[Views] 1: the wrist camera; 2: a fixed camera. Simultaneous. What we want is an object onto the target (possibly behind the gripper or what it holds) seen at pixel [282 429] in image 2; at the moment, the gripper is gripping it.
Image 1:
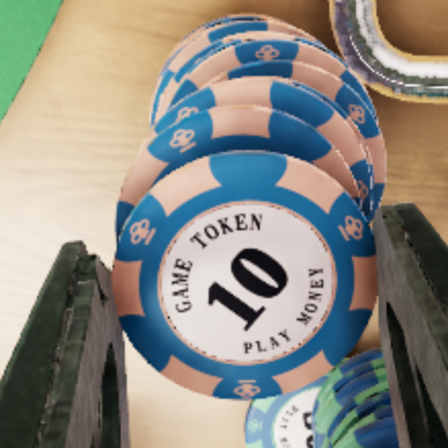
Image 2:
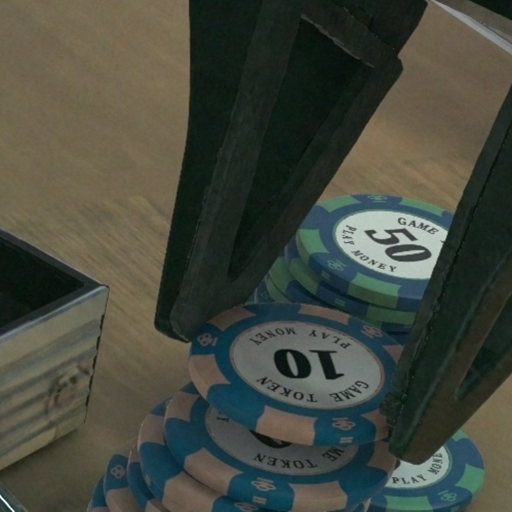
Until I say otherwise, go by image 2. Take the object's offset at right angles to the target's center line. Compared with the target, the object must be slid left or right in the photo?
Left

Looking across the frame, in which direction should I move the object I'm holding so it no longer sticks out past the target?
To the left.

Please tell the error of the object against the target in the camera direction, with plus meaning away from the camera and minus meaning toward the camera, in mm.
+3.5 mm
